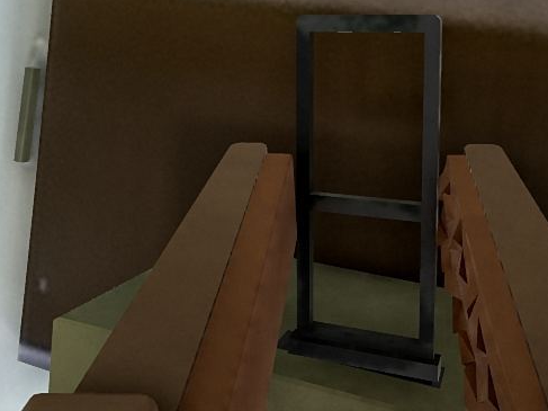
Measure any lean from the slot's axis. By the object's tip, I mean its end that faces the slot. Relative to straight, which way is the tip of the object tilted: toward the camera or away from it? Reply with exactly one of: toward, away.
away
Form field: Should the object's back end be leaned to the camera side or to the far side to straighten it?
The back end should be leaned 3° to the far side.
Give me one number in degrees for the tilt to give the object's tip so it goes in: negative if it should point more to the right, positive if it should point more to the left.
+5°
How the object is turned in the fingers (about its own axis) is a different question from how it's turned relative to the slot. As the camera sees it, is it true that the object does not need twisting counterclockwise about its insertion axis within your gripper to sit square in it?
No
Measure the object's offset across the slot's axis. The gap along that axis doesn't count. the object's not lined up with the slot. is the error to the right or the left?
to the right
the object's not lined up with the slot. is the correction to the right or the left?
to the left
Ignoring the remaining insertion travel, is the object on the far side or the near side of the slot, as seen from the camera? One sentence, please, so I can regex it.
It is on the near side.
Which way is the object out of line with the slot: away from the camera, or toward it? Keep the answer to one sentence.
It is out of line toward the camera.
